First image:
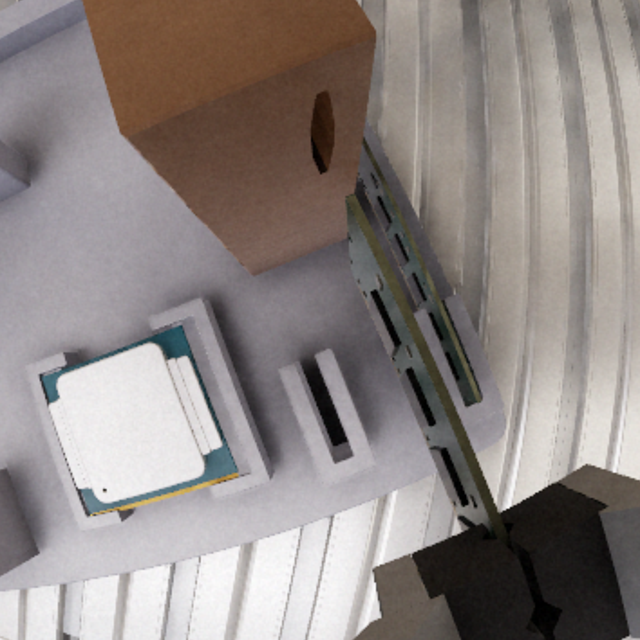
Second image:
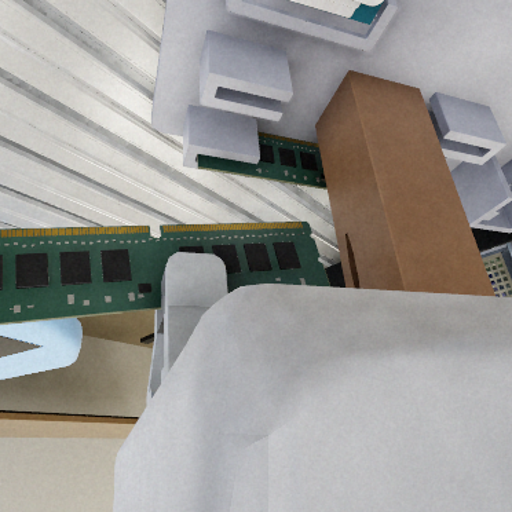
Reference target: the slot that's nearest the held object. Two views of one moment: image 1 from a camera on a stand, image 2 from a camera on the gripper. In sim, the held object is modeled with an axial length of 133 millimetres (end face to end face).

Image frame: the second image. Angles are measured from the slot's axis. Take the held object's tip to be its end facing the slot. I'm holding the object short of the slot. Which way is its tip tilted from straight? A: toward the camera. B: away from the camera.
B
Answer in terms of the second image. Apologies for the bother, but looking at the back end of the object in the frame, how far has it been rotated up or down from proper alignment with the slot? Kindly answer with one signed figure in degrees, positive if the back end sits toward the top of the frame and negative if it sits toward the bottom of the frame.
-8°
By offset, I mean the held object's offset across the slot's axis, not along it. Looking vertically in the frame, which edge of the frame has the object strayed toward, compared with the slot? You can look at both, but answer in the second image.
The top edge
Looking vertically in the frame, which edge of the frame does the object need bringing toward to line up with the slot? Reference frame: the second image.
The bottom edge
